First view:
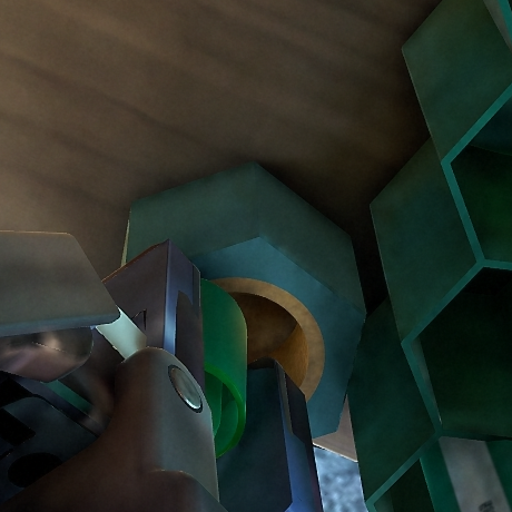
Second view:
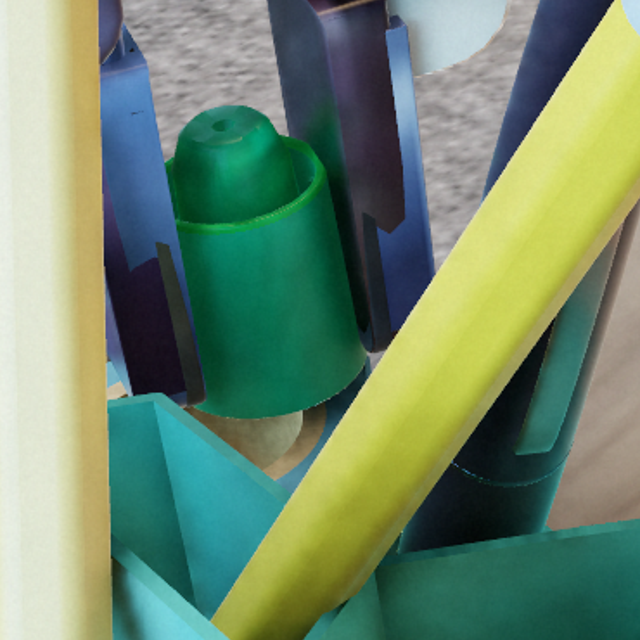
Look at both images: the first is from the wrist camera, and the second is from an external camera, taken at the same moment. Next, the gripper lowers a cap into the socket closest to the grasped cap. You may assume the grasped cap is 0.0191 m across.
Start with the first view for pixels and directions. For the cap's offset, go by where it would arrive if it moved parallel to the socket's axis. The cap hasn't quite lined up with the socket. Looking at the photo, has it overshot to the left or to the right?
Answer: It has overshot to the left.

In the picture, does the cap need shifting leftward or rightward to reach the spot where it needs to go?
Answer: It needs shifting rightward.

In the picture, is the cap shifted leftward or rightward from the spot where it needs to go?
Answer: It's shifted leftward.

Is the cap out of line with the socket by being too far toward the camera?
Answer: Yes

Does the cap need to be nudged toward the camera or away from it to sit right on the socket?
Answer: Away from it

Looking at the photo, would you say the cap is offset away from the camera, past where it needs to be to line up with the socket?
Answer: No
